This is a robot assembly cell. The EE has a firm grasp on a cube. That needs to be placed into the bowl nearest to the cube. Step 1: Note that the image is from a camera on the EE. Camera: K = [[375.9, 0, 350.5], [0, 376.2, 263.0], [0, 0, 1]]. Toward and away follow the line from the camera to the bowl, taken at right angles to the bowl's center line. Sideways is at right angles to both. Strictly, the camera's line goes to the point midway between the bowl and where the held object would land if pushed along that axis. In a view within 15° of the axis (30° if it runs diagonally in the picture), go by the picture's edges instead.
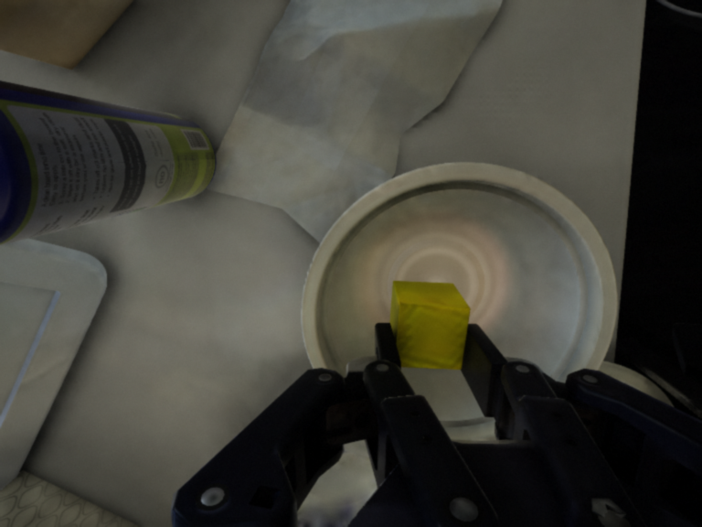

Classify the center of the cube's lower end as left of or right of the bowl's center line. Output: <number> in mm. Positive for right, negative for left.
-13

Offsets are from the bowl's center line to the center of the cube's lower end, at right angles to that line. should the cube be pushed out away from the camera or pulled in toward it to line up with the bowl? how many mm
pushed out away from the camera, 15 mm

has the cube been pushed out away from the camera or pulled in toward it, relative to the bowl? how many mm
pulled in toward the camera, 15 mm

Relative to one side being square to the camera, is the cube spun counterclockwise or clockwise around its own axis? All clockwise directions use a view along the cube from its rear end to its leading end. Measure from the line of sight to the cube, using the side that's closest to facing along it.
clockwise

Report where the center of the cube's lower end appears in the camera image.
(420, 309)

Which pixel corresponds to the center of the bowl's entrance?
(455, 322)

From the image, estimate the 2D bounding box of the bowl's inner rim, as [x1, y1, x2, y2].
[317, 181, 598, 437]

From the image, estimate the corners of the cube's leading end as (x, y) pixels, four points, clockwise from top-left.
(392, 280), (453, 282), (446, 337), (388, 334)

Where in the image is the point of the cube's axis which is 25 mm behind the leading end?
(429, 334)

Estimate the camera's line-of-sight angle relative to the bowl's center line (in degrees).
28°

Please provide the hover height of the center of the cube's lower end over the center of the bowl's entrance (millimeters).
3 mm

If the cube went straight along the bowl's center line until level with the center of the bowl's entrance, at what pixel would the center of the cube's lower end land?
(419, 307)

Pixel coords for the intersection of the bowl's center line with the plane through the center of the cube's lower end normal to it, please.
(456, 324)

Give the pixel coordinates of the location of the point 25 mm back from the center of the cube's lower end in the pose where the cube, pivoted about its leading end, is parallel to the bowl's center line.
(427, 332)
